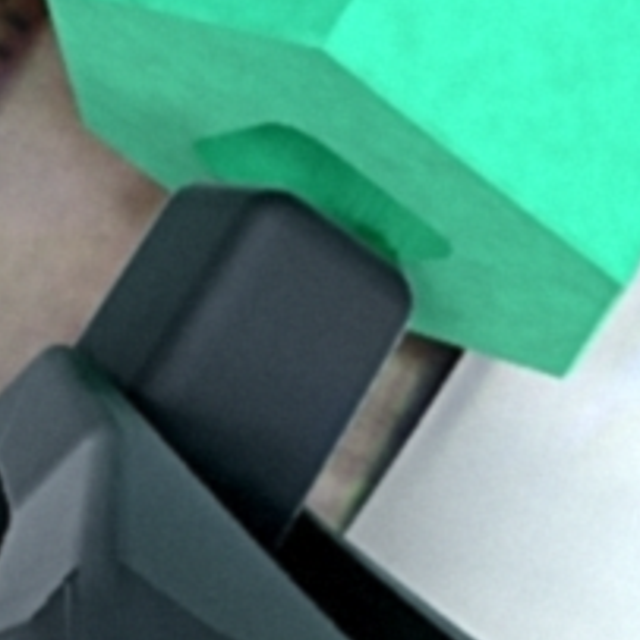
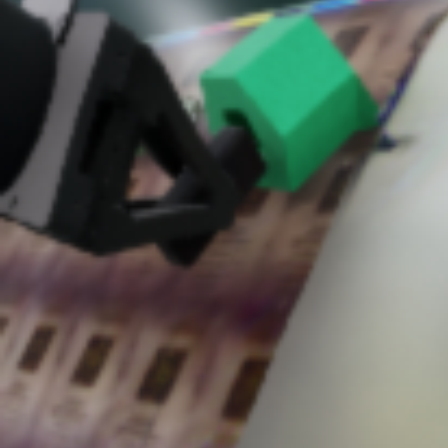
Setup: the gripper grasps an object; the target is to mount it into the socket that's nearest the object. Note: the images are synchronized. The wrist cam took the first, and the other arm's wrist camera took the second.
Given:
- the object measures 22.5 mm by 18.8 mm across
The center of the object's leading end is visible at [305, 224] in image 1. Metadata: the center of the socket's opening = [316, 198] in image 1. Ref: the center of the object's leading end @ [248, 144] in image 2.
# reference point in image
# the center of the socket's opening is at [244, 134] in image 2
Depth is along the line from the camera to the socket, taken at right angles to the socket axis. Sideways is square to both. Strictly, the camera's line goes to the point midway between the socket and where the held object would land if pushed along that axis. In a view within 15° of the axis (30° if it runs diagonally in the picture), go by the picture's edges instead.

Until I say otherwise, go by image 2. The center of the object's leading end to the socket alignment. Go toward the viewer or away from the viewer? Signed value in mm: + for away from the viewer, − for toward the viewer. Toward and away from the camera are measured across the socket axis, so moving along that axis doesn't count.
0.3
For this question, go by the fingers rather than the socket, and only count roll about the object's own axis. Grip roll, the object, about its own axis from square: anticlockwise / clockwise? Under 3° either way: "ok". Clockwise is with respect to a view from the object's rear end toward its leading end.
ok
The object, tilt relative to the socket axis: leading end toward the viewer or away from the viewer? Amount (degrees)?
0.2° away
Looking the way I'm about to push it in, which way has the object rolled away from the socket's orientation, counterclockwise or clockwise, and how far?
Clockwise, 4.3°.
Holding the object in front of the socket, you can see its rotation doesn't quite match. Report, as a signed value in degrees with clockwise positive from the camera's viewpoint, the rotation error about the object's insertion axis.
+4.3 degrees
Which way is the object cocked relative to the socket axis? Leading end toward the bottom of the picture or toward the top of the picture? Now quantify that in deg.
5.1° up
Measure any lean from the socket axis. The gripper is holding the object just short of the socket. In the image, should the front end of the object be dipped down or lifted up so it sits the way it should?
down
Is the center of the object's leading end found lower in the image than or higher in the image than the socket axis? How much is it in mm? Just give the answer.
4.2 mm lower
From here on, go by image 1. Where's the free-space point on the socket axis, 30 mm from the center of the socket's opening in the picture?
[134, 492]
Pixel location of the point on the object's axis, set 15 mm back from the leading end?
[218, 367]
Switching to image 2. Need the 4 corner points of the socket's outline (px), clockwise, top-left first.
[220, 109], [243, 109], [269, 160], [245, 158]
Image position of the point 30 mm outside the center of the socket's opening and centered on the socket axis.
[195, 180]
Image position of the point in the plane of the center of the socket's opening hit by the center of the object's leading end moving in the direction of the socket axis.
[250, 143]
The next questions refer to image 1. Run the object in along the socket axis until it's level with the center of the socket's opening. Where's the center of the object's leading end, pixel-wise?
[312, 213]
